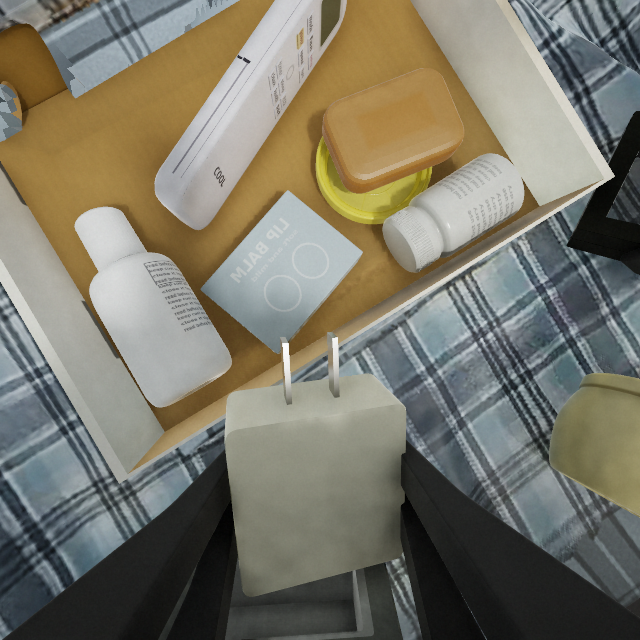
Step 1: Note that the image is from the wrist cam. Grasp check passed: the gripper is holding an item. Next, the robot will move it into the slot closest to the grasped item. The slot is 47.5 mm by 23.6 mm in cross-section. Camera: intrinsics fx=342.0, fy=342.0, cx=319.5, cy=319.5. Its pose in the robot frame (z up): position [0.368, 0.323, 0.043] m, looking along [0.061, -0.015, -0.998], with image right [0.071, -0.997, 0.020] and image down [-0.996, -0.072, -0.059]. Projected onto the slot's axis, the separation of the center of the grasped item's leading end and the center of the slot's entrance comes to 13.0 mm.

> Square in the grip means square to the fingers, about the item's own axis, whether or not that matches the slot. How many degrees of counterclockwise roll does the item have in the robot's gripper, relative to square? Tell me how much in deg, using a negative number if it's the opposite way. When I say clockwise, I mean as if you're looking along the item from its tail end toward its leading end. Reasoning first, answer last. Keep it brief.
Across its leading end, its midline runs from (244, 563) to (387, 529)
Square in the fingers, that would run from (245, 549) to (392, 542)
So it's rolled about 12° counterclockwise
=> 12

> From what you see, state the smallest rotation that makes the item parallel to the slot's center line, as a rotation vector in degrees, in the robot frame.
[0, -3, 0]

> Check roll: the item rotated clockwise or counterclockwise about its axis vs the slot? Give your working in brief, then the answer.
Across its leading end, its midline runs from (244, 563) to (387, 529)
Matched to the slot, that would run from (245, 550) to (391, 540)
So it's rolled about 11° counterclockwise
=> counterclockwise

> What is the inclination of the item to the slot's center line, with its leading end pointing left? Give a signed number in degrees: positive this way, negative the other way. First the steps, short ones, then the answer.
Leading end at (319, 545)
50 mm back along its center line: (311, 393)
If it were straight, that would be at (311, 397)
The difference has a component of 0.8 px right
At about 3.77 px/mm, that's 0.8 / 3.77 = 0.2 mm
Its tail end leans asin(0.2 / 50) = 0° that way
=> 0

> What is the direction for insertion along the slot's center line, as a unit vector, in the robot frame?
[-0.93, -0.11, -0.34]

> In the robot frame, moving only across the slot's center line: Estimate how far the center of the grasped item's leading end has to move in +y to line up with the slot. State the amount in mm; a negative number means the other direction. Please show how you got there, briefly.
Move right ≈ -12.9 mm, along [0.15, -0.98, -0.09]
Move away from the camera ≈ -2.1 mm, along [0.32, 0.13, -0.94]
y: -12.9 × -0.98 + -2.1 × 0.13 = 12.4 mm
=> 12.4

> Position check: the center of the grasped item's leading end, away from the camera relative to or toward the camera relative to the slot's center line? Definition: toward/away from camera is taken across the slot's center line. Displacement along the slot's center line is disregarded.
away

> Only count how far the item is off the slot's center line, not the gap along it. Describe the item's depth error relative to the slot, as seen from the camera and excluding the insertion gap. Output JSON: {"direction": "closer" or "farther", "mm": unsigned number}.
{"direction": "farther", "mm": 2.1}

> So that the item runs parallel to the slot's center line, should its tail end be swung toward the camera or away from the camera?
toward

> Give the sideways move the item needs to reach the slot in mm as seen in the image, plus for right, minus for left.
-12.9 mm

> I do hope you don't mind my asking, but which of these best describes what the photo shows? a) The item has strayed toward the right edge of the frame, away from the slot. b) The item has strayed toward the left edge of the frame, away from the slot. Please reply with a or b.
a

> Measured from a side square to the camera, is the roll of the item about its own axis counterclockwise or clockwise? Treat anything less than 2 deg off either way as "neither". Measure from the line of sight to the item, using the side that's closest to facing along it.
counterclockwise

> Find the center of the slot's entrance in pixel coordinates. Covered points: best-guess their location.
(279, 591)

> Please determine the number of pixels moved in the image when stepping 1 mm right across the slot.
3.4

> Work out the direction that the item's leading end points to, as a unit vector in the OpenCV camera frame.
[0.04, 0.97, 0.23]

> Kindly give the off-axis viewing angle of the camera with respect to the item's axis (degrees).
43 deg

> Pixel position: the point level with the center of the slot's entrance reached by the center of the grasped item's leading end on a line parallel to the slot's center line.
(320, 577)

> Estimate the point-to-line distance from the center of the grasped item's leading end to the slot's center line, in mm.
13.1 mm
